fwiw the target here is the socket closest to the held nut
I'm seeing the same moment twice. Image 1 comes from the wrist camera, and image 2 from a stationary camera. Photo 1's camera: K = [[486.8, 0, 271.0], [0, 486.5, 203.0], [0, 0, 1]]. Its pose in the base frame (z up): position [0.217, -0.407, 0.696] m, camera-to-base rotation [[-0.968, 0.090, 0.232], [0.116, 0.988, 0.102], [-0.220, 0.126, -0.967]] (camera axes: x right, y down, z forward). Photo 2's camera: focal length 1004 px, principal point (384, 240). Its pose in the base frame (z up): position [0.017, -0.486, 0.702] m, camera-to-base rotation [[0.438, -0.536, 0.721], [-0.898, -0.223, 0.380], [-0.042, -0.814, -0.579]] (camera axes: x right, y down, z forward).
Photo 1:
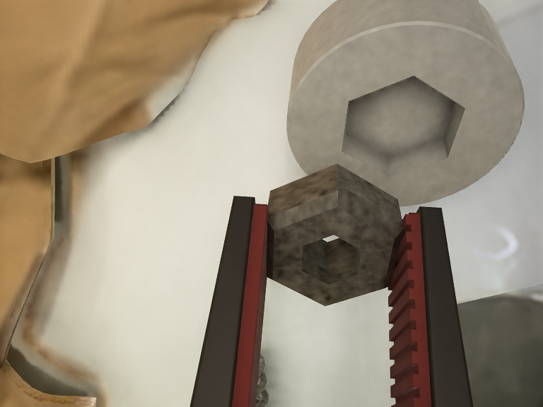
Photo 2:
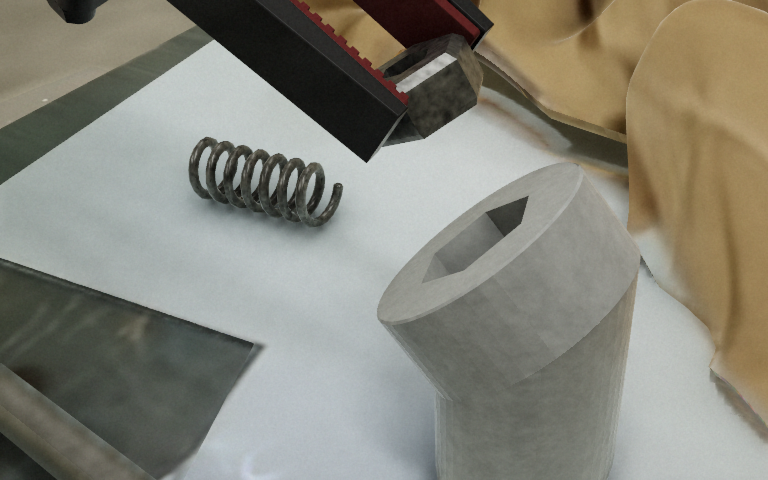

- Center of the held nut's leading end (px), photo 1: (330, 219)
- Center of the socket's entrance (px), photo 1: (400, 131)
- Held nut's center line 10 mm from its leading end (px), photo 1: (330, 244)
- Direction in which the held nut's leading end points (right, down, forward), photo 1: [0.09, -0.58, 0.81]
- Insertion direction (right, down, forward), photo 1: [0.09, -0.73, 0.68]
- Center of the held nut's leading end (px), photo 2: (432, 114)
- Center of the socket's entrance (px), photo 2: (475, 239)
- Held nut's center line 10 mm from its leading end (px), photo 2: (414, 82)
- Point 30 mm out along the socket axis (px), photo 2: (404, 147)
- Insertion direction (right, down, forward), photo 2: [0.61, 0.77, 0.20]
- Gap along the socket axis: 3.00 cm
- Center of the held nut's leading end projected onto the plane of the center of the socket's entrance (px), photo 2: (499, 202)
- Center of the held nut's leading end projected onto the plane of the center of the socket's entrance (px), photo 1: (331, 142)

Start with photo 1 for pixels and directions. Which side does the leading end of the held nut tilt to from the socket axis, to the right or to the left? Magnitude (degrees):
2.3° left

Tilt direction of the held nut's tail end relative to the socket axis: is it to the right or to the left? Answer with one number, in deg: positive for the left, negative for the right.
-2.3

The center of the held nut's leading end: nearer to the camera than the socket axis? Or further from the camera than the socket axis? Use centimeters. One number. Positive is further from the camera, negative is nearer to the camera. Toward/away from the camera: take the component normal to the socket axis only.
0.22

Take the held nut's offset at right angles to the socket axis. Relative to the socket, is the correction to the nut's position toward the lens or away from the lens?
Toward the lens

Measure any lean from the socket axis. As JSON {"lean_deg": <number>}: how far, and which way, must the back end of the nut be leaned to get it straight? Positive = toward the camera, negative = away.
{"lean_deg": -11.3}

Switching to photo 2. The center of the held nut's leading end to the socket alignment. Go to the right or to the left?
Left

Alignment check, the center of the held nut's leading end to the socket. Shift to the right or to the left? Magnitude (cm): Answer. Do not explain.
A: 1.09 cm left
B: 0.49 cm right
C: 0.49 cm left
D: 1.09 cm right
A

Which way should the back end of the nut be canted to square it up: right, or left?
It should be canted left.

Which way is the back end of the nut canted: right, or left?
It's canted right.
